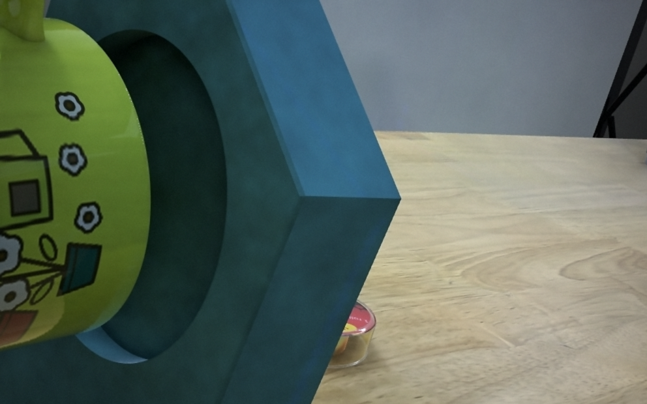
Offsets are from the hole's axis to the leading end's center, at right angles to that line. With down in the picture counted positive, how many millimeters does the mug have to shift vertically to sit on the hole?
4.7 mm

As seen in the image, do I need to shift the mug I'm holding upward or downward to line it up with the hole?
downward

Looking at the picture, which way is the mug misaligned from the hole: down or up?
Up

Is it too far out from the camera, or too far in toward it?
Too far out from the camera, 12.4 mm.

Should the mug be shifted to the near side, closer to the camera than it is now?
Yes

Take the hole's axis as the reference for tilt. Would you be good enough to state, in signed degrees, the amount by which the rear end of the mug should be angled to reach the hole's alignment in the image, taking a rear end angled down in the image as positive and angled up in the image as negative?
-8°

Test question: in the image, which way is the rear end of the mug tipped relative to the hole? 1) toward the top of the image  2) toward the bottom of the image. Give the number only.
2

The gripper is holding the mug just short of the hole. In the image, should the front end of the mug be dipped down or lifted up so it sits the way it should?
down
